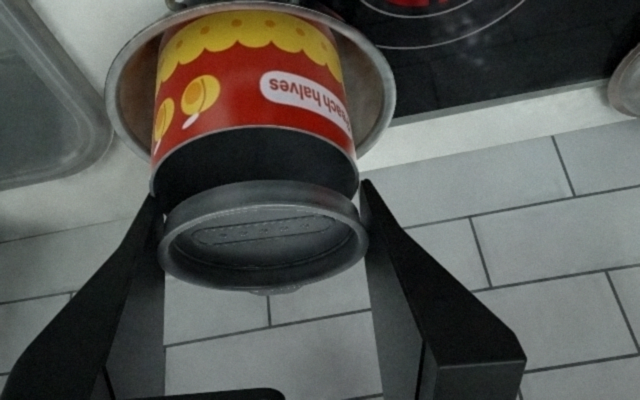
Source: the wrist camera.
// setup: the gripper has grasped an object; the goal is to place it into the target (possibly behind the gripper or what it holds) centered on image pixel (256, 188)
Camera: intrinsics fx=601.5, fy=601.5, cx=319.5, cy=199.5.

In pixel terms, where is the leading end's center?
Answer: [263, 226]

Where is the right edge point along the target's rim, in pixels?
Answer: [355, 182]

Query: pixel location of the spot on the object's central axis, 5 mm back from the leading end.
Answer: [264, 240]

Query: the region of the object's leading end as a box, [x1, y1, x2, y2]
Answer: [163, 177, 359, 263]

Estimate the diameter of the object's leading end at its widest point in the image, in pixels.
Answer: 196 px

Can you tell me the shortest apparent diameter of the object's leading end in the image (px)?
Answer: 86 px

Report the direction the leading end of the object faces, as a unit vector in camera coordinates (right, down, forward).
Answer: [-0.10, -0.88, 0.47]

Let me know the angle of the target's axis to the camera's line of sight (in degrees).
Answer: 57 deg

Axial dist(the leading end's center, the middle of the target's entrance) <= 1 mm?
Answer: no

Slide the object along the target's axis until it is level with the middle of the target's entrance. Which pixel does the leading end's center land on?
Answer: [261, 202]

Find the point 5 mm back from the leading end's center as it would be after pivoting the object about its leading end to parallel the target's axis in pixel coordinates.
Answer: [264, 240]

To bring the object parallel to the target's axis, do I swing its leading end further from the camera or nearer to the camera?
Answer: further

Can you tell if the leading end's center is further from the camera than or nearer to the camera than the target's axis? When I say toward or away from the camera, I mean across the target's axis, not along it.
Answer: further

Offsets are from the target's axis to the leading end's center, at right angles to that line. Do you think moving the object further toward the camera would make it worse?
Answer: No

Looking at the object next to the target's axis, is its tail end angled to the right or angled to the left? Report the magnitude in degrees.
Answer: 0 deg
